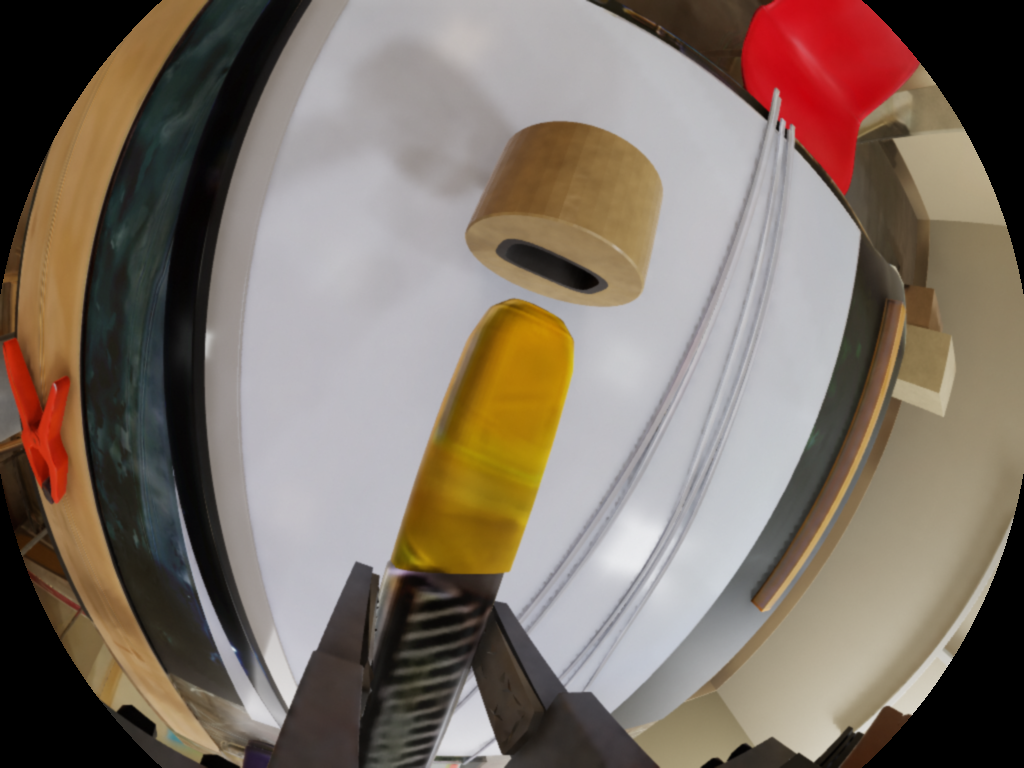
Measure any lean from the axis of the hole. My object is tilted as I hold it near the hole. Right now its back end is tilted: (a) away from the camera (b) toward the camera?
b
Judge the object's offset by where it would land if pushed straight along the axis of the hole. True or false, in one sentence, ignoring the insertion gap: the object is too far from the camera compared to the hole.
False, it is not too far from the camera.
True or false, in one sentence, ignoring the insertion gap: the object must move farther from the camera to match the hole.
True, it must move farther from the camera.
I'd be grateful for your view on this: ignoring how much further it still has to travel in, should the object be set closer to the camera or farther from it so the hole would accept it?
farther
